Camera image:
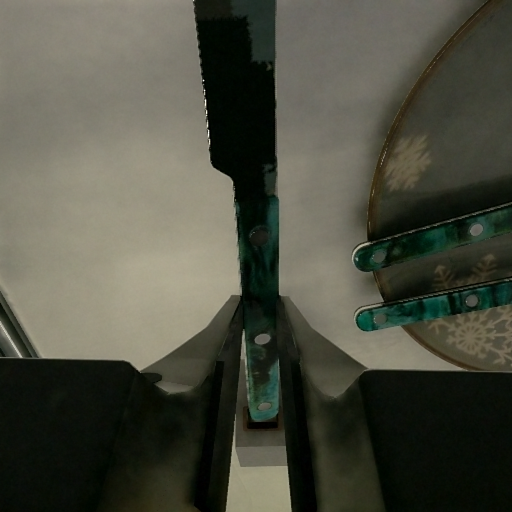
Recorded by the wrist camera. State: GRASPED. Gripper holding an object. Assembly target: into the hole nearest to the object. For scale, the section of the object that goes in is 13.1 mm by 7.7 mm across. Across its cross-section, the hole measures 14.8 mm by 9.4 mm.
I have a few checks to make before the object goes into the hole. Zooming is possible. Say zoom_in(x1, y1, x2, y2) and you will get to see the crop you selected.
zoom_in(220, 360, 330, 470)
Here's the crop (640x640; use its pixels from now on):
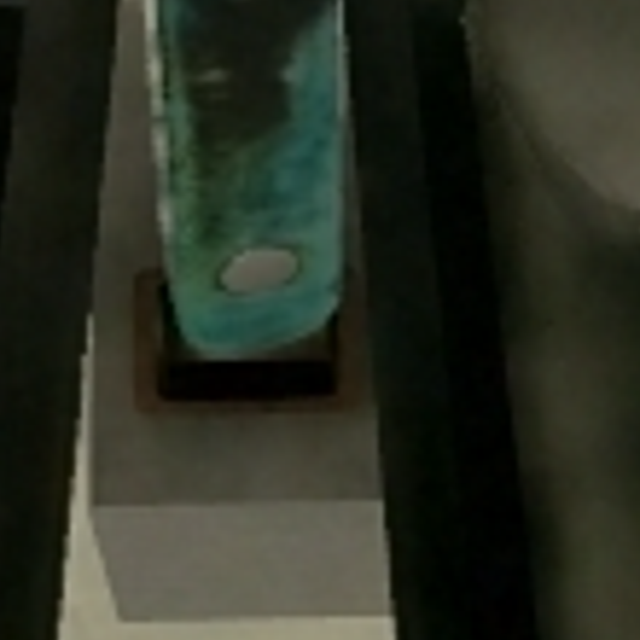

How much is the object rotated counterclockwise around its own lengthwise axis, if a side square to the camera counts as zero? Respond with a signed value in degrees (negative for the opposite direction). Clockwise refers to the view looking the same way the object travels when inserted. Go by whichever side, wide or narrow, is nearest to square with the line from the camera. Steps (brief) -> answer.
Across its leading end, its midline runs from (201, 322) to (302, 302)
Square to the camera, that would run from (200, 314) to (303, 310)
So it's rolled about 10° counterclockwise
Final answer: 10

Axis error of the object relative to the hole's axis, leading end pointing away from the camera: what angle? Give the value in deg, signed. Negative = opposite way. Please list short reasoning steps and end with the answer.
If it were straight, the object would be seen about 16° from end-on
It's seen about 29° from end-on
Its tail end leans 29 - 16 = 13° away from the camera, so its leading end points toward the camera
Final answer: -13

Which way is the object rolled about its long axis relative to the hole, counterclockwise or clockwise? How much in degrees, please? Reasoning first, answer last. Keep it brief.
Across its leading end, its midline runs from (201, 322) to (302, 302)
Matched to the hole, that would run from (200, 313) to (303, 311)
So it's rolled about 11° counterclockwise
Final answer: 11° counterclockwise

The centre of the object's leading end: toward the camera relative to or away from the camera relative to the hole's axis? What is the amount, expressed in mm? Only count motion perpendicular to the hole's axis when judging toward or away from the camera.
1.7 mm away

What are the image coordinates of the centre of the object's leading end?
(252, 312)

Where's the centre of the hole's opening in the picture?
(246, 338)

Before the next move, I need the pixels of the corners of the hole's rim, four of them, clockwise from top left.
(154, 281), (336, 276), (342, 397), (154, 402)

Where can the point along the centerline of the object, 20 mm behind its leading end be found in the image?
(247, 173)

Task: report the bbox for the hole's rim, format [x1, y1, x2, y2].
[154, 276, 342, 402]

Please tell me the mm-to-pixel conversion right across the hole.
12.5

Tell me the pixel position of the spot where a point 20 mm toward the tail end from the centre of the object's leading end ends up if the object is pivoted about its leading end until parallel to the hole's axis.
(248, 230)

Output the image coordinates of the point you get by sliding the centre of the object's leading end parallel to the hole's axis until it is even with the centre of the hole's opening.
(252, 315)
